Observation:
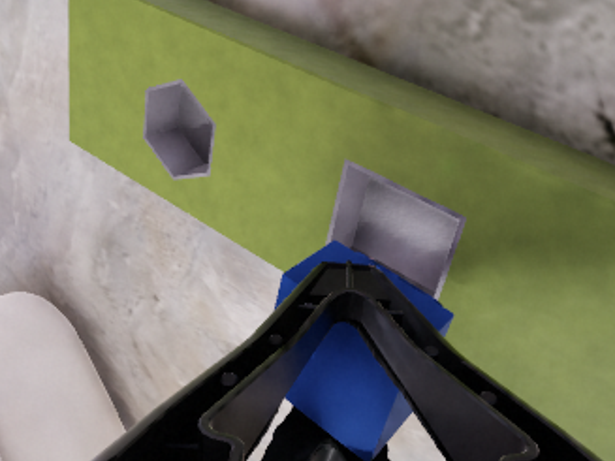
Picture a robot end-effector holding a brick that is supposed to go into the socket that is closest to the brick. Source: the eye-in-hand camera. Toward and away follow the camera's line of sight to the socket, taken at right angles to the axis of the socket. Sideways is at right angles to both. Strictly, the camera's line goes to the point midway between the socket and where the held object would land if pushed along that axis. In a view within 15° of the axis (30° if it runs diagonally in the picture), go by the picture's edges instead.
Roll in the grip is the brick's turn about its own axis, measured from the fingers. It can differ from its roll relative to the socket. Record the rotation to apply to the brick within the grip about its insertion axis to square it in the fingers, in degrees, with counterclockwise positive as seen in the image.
+8°
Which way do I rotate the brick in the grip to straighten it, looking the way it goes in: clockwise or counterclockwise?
counterclockwise
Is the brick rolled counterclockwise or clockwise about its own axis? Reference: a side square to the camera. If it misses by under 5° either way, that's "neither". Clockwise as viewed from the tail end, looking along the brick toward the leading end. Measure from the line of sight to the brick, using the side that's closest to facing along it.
counterclockwise
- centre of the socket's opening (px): [386, 244]
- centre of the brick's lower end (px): [383, 317]
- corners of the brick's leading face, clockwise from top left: [351, 245], [449, 306], [415, 388], [327, 327]
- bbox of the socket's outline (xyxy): [325, 164, 460, 323]
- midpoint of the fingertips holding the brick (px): [337, 346]
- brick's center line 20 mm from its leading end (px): [336, 360]
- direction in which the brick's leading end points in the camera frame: [0.59, -0.31, 0.75]
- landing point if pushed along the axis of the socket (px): [418, 285]
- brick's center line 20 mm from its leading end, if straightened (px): [337, 360]
